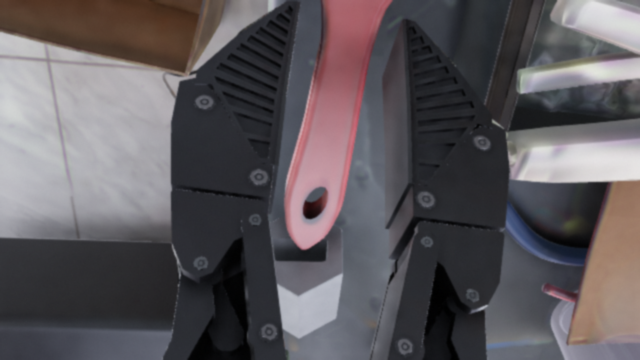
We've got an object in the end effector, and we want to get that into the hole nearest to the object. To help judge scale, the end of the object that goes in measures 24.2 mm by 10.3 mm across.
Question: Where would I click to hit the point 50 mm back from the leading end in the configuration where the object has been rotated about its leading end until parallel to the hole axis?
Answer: [303, 182]
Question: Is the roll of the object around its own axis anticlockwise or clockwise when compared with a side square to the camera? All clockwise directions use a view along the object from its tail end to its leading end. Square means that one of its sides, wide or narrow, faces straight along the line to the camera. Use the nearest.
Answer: Anticlockwise
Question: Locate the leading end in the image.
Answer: [303, 243]
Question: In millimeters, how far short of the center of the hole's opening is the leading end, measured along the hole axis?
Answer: 5.8 mm
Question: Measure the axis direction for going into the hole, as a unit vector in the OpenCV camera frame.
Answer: [-0.03, 0.56, 0.83]
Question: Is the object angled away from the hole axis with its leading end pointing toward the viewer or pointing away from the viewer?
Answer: Toward
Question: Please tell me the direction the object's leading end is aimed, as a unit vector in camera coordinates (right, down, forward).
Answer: [-0.17, 0.75, 0.64]
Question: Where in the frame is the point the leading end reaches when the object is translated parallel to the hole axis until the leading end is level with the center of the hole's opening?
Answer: [303, 249]
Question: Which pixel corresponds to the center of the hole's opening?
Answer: [299, 249]
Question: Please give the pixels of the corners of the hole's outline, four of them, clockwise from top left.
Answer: [272, 238], [327, 239], [327, 262], [271, 260]
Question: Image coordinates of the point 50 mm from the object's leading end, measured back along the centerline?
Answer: [322, 157]
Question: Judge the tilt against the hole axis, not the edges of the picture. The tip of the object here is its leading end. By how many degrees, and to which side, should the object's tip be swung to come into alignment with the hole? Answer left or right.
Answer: 8.3 degrees, right
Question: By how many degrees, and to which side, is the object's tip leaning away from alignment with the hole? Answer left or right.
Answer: 8.3 degrees, left
